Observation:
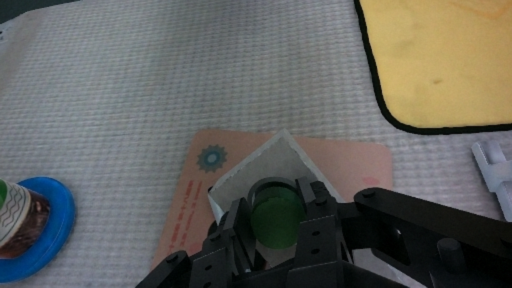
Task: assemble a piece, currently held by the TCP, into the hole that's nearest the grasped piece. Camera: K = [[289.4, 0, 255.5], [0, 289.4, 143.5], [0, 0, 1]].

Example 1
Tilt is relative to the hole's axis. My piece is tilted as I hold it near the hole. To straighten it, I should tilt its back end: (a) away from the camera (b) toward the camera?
a

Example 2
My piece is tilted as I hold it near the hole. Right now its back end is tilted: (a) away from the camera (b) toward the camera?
b

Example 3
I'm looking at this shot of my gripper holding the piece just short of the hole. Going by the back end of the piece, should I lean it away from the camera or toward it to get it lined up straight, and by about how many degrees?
Away from the camera, 3°

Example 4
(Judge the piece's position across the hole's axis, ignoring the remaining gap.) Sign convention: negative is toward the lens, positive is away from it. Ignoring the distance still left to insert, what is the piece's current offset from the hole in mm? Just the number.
1.7

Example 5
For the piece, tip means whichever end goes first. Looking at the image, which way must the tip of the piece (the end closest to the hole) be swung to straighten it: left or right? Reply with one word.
right
